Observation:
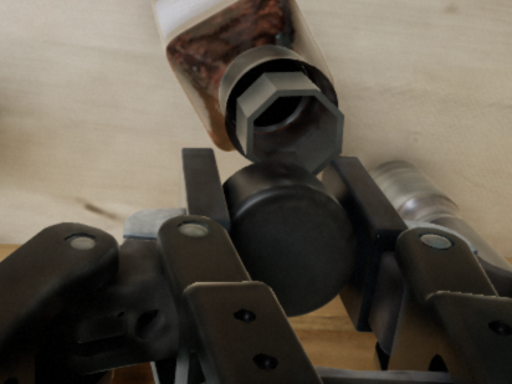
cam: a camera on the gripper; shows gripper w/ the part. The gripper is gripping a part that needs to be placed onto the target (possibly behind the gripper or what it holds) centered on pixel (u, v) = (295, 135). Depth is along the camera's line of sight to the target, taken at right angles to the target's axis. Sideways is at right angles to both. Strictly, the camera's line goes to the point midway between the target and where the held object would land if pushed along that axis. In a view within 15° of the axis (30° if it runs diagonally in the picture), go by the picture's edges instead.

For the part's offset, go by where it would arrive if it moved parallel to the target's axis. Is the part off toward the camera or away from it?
away

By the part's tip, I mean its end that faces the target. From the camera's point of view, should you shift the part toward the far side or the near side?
The near side

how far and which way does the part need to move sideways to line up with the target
13 mm right

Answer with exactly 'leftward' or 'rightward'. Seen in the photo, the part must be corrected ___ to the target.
rightward

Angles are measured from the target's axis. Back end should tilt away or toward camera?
away
